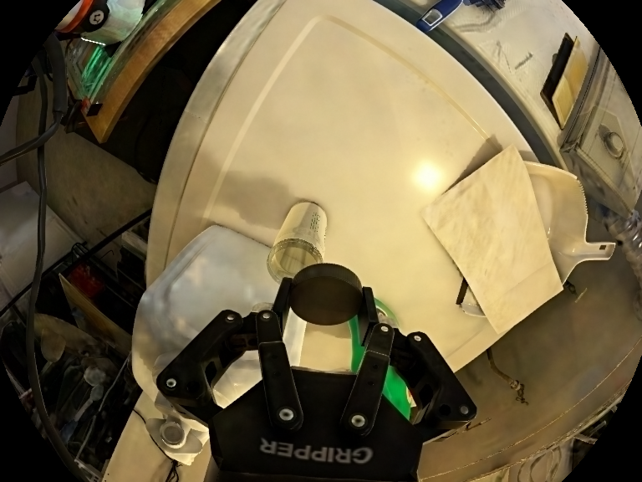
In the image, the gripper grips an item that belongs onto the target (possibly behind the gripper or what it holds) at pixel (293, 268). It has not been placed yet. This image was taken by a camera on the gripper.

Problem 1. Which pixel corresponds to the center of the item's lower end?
(326, 290)
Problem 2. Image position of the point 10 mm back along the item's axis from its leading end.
(325, 300)
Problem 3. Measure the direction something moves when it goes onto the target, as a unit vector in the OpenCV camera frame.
[0.05, -0.47, 0.88]
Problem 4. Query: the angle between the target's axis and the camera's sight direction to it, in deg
36°
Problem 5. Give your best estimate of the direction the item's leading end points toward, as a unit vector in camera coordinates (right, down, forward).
[0.04, -0.54, 0.84]
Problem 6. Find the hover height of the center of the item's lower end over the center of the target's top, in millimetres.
22.8 mm
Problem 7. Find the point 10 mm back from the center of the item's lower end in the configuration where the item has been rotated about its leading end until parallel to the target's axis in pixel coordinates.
(325, 300)
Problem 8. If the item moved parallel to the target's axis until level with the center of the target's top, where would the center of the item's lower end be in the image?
(327, 272)
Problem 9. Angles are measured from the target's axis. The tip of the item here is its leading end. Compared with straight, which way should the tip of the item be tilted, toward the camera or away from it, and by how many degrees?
Away from the camera, 5°
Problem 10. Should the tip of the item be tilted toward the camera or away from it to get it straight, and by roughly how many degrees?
Away from the camera, 5°
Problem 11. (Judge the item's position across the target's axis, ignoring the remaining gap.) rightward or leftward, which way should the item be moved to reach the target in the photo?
leftward
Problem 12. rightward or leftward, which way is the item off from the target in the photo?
rightward
